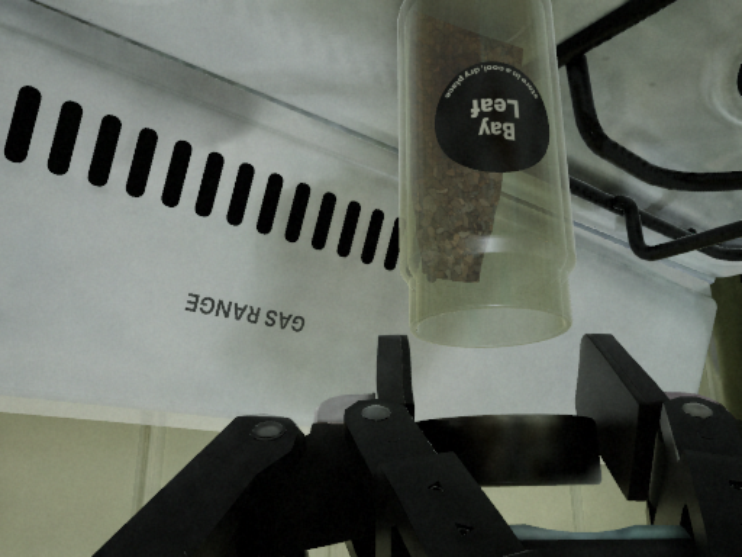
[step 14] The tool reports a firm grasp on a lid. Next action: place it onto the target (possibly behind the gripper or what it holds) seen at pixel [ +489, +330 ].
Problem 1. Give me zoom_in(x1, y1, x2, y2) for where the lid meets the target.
zoom_in(350, 240, 620, 510)
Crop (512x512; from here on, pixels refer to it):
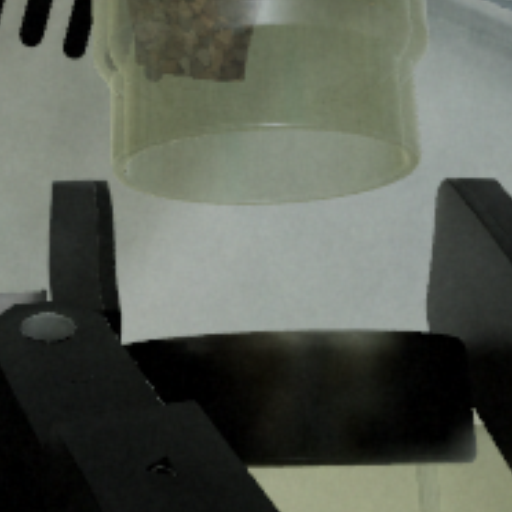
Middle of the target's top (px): (264, 171)
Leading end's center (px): (277, 347)
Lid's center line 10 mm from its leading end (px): (283, 431)
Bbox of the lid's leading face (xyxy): [99, 328, 464, 361]
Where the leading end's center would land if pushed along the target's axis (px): (269, 177)
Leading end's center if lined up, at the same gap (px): (273, 343)
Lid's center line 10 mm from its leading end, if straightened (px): (282, 431)
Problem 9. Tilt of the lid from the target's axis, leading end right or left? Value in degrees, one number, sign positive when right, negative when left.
-1
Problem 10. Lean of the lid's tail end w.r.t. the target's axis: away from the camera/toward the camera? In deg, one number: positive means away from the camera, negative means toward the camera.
+2
